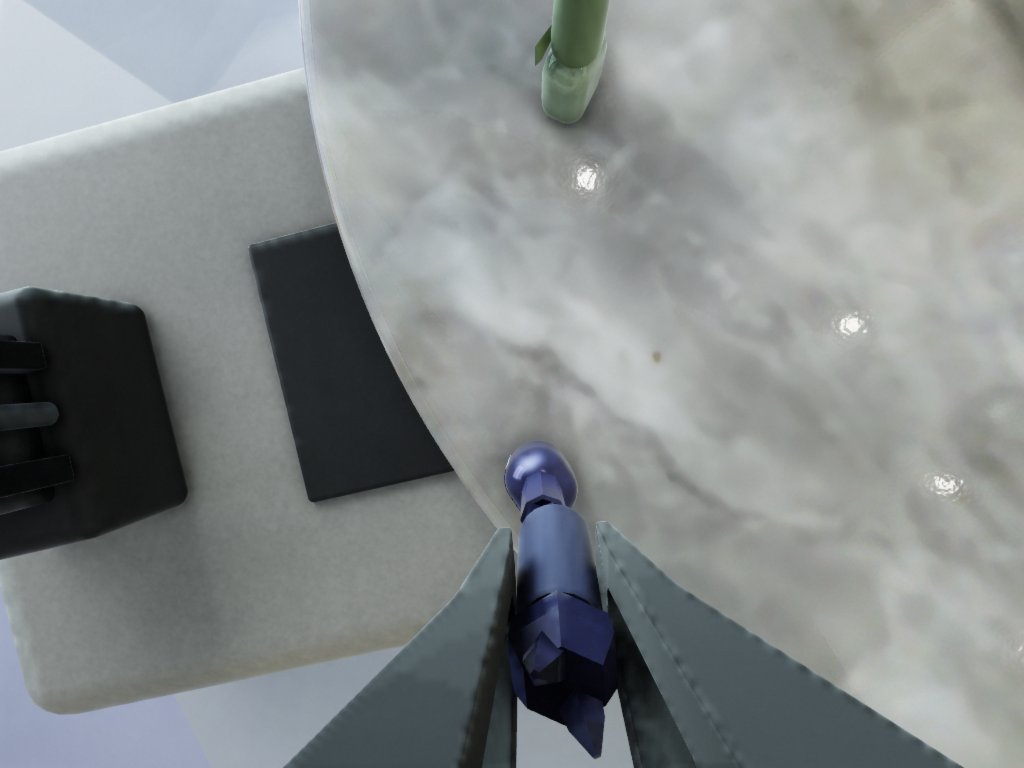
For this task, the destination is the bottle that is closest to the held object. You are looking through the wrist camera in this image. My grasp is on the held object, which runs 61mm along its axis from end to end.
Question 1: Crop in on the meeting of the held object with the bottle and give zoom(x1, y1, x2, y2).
zoom(410, 420, 670, 680)
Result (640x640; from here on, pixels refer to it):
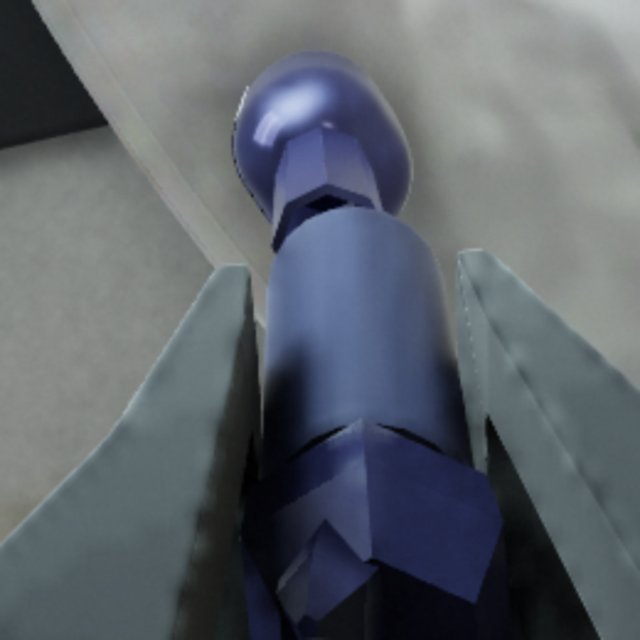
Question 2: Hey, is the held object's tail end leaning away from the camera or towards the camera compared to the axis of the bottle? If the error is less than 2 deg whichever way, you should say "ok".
away
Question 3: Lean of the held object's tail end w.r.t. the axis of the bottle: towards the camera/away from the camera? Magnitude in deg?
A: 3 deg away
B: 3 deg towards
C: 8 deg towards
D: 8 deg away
D
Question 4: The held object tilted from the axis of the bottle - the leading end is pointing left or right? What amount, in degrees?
right, 1 deg
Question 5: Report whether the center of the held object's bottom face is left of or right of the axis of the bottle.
right
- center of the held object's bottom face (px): (355, 288)
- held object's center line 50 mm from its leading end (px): (376, 605)
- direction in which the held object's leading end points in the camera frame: [0.05, -0.16, 0.99]
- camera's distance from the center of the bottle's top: 16.6 cm
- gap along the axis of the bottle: 20.8 mm
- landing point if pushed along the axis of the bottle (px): (349, 235)
